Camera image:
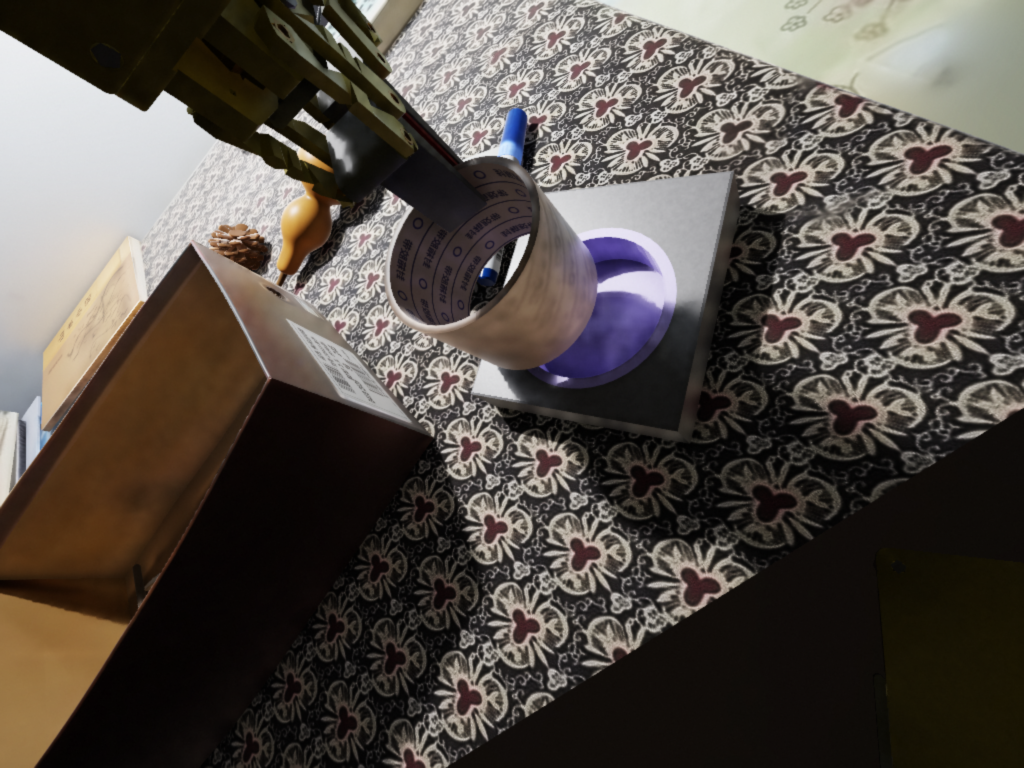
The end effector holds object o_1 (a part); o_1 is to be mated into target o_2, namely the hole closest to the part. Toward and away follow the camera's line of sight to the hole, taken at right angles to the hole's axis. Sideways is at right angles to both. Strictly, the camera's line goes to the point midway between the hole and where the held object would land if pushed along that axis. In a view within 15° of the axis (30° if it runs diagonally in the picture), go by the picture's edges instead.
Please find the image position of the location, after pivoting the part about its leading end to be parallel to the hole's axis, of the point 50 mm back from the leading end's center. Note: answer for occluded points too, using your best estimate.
(471, 245)

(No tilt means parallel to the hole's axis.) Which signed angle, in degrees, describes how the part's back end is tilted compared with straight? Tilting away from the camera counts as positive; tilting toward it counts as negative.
-4°

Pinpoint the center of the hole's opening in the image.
(585, 305)

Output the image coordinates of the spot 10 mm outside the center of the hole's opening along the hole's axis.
(578, 296)

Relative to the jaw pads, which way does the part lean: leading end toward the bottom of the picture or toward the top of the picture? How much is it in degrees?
0°

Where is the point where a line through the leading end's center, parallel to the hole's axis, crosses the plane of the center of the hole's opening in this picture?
(539, 309)

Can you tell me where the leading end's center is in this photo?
(526, 297)

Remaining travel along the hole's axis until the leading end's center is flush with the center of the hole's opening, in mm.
15.3 mm

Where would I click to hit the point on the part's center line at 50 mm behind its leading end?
(470, 254)

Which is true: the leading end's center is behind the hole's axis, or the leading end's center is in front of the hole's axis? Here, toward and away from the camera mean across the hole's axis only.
Behind

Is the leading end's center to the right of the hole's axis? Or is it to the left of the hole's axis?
Left

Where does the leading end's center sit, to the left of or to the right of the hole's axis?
Left

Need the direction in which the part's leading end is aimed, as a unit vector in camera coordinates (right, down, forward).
[0.51, 0.21, 0.83]
